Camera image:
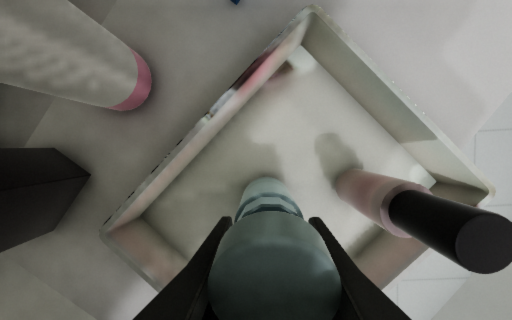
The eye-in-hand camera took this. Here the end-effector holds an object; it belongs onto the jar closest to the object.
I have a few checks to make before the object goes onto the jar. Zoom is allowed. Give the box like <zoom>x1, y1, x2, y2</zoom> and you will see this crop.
<zoom>210, 130, 400, 320</zoom>
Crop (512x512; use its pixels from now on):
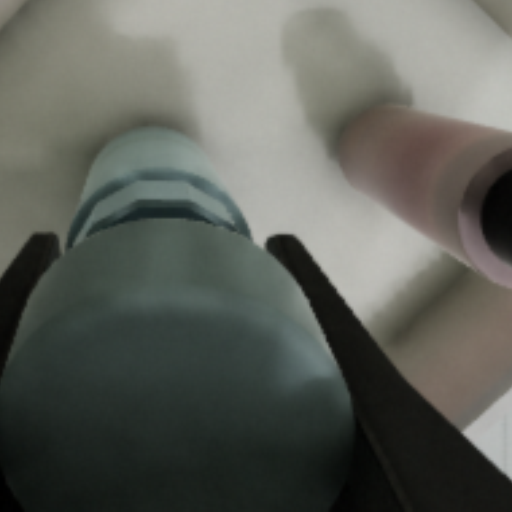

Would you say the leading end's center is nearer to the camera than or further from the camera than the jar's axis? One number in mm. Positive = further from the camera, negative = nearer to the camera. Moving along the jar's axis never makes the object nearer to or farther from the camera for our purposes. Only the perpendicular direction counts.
-2

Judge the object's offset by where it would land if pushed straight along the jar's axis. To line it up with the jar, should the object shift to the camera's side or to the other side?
the other side

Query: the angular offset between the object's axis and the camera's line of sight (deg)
41

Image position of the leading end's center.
(166, 345)

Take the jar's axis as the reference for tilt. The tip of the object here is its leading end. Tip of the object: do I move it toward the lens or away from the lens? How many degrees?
Away from the lens, 10°

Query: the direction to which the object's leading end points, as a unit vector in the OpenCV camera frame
[0.04, -0.25, 0.97]

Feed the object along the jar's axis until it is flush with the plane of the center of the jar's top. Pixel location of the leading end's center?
(160, 283)

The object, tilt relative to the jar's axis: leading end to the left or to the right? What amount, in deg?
2° right

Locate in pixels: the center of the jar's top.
(162, 294)

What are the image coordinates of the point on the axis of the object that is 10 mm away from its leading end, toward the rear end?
(169, 404)

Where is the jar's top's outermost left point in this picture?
(64, 303)

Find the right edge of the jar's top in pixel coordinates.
(262, 286)
